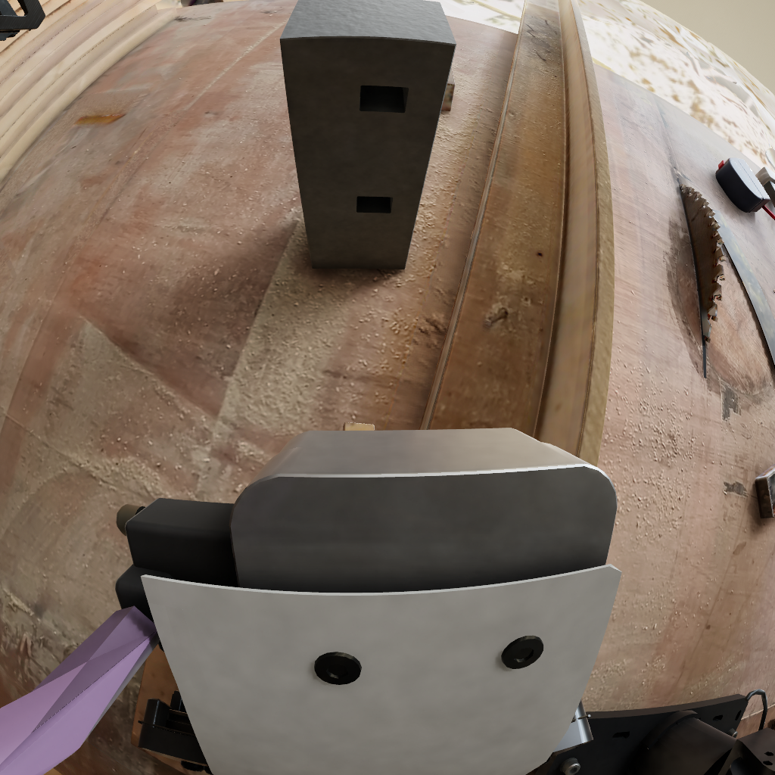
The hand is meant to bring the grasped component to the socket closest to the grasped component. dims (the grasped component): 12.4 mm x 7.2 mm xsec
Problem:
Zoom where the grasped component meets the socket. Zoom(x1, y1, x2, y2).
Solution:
zoom(180, 40, 590, 450)
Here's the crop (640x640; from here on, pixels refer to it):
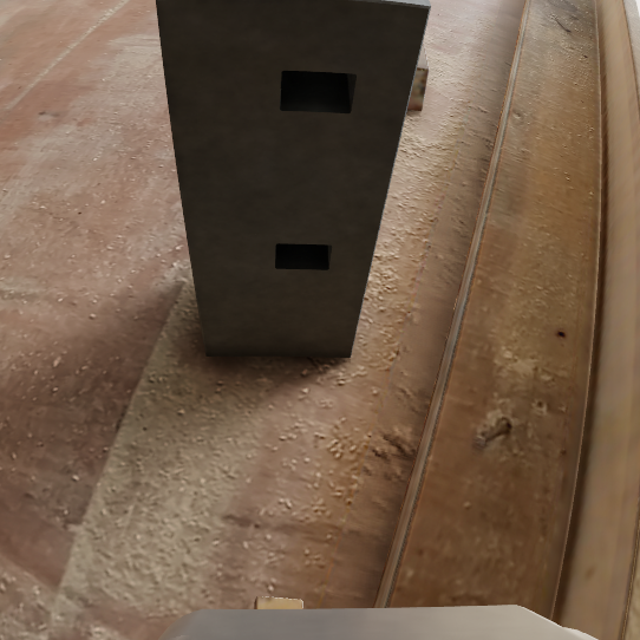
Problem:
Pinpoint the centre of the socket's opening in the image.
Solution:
[302, 257]
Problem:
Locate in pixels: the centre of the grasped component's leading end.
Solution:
[278, 598]
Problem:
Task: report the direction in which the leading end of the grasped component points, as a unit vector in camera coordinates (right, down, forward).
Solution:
[-0.02, -0.96, 0.28]
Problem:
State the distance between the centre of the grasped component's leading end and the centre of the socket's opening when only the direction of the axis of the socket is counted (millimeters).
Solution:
106 mm
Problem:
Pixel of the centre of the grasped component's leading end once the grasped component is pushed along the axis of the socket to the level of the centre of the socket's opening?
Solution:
[280, 278]
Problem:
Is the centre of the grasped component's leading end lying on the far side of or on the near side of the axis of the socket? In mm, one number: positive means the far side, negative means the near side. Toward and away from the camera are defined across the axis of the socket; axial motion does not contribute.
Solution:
11
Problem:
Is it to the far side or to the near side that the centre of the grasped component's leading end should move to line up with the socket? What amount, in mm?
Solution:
Near side, 11 mm
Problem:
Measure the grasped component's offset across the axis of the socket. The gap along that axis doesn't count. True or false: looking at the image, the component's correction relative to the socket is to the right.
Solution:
True
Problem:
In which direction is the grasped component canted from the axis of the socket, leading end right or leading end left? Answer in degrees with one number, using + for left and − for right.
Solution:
-0.3
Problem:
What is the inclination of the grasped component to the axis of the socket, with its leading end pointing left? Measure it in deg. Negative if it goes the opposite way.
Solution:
-0.3
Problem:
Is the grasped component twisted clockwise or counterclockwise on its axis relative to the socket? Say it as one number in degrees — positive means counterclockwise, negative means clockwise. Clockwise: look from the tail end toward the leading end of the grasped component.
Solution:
-5.7
